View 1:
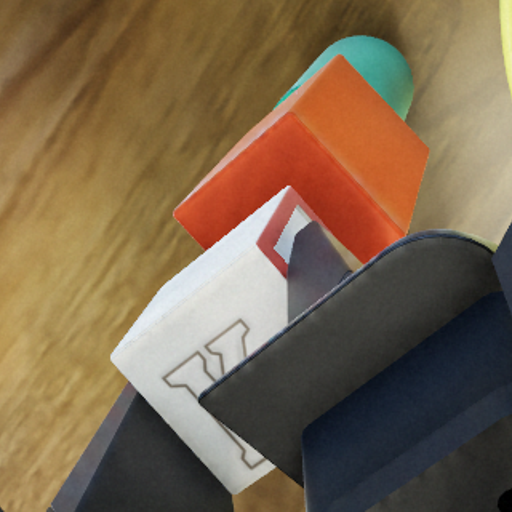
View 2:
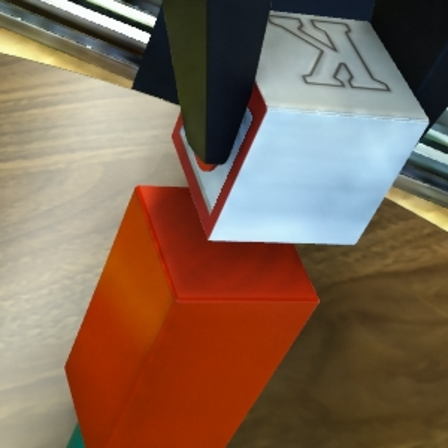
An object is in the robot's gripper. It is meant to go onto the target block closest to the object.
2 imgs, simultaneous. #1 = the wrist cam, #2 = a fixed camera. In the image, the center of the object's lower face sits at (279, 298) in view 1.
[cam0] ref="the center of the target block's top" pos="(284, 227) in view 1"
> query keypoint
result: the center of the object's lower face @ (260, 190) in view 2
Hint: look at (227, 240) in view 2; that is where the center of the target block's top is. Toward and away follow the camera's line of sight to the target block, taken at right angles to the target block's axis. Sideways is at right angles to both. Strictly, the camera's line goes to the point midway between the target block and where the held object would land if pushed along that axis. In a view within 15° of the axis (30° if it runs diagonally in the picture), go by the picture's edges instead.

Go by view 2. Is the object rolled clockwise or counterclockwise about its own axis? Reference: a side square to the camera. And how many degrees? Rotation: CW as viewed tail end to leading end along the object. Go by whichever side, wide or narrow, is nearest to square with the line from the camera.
34° counterclockwise

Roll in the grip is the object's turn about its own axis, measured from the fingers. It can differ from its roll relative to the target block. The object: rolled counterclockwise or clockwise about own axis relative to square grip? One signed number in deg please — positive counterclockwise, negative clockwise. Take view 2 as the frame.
-1

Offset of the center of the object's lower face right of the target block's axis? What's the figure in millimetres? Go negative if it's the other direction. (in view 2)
+1.1

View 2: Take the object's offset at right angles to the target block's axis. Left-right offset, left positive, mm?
-1.1 mm

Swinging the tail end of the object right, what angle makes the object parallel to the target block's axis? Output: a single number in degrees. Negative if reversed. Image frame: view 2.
+1

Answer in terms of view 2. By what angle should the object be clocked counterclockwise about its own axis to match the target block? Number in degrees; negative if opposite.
+1

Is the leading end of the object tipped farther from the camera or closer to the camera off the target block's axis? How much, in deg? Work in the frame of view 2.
0°

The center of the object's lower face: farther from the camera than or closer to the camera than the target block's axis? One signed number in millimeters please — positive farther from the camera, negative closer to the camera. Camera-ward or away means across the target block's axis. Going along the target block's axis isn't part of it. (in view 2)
+11.1

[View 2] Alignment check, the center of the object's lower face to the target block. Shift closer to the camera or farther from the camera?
Closer

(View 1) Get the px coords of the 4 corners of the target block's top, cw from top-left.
(168, 214), (289, 107), (407, 239), (280, 338)

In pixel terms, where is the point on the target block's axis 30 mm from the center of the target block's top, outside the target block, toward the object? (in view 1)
(244, 289)

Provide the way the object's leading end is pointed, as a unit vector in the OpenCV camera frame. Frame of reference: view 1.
[0.22, -0.28, 0.93]

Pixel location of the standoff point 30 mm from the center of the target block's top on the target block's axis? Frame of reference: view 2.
(290, 118)

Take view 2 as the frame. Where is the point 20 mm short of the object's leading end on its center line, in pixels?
(300, 107)

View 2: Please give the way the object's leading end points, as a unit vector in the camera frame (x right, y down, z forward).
[-0.23, 0.65, 0.73]

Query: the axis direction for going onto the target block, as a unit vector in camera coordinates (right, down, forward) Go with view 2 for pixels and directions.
[-0.25, 0.63, 0.73]

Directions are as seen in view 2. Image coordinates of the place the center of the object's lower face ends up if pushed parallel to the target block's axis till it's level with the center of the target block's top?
(250, 209)

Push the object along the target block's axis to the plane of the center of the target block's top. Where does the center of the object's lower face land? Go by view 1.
(285, 287)
